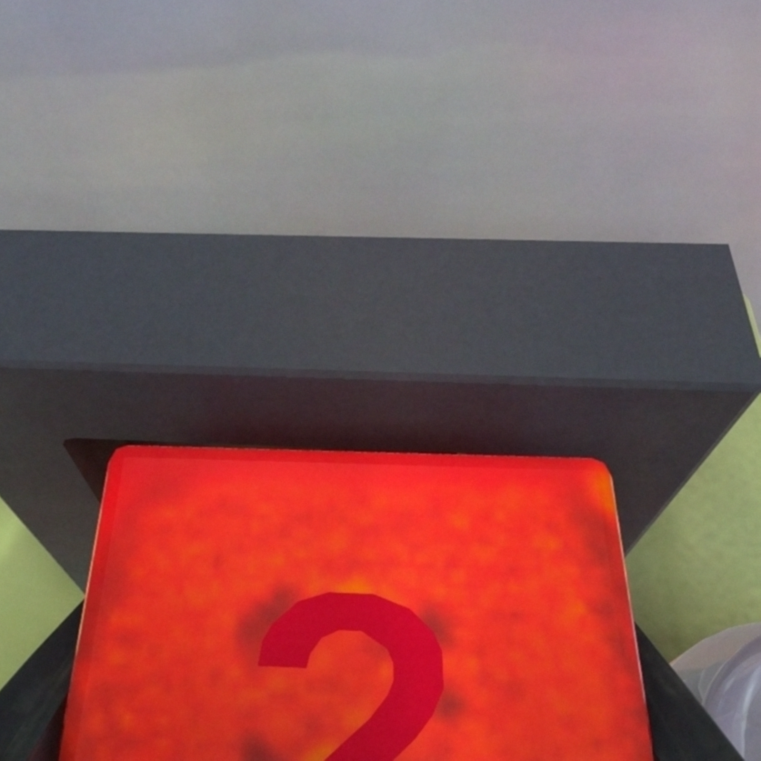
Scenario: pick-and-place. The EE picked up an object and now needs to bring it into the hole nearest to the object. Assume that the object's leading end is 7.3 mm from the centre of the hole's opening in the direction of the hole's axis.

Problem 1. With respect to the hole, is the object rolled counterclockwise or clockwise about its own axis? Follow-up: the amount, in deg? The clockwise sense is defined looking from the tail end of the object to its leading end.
0°
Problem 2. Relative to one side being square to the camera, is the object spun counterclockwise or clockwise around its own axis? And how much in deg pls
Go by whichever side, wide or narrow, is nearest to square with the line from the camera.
0°
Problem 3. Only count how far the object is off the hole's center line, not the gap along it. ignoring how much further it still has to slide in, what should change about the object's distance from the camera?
make it farther
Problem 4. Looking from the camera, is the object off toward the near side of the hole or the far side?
Near side
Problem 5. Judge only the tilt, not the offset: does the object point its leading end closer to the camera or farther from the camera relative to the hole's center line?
closer
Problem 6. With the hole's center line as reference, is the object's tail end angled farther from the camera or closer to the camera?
farther
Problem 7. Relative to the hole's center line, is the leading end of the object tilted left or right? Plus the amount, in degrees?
left, 1°
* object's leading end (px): (353, 521)
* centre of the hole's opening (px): (281, 522)
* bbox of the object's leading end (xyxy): [111, 437, 609, 579]
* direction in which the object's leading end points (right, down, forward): [0.05, -0.85, 0.53]
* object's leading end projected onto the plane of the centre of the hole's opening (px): (354, 475)
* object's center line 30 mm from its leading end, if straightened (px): (347, 741)
